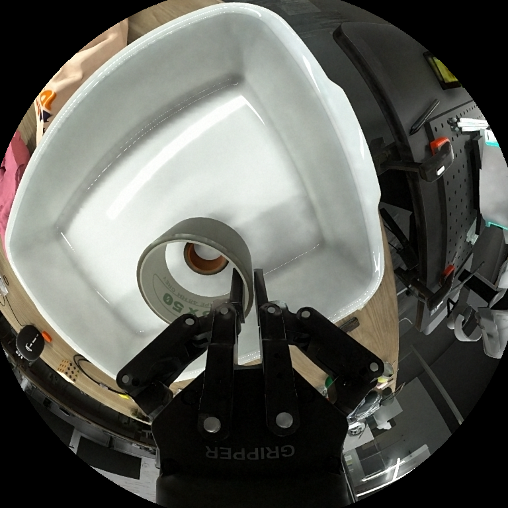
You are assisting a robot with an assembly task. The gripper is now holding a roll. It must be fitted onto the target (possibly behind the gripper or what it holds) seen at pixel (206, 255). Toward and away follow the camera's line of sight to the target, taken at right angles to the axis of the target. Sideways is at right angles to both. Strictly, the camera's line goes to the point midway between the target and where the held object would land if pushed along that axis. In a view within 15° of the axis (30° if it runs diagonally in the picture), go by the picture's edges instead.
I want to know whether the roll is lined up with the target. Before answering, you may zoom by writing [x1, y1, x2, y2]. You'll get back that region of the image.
[130, 190, 290, 350]
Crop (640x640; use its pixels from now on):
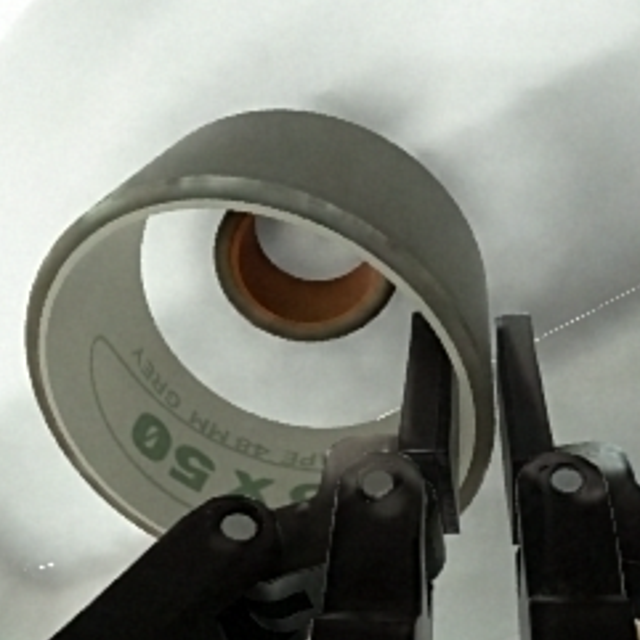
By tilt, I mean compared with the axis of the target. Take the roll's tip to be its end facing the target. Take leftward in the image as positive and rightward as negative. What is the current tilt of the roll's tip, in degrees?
-4.4°
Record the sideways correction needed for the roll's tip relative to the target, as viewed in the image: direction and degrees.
Left, 4.4°
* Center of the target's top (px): (305,261)
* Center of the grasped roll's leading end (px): (297,293)
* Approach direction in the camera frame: [-0.11, -0.42, 0.90]
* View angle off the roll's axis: 29.2°
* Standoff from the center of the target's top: 16.1 mm
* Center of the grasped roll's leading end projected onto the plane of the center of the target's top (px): (305,263)
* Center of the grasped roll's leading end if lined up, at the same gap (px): (297,291)
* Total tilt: 4.4°
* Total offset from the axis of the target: 0.5 mm
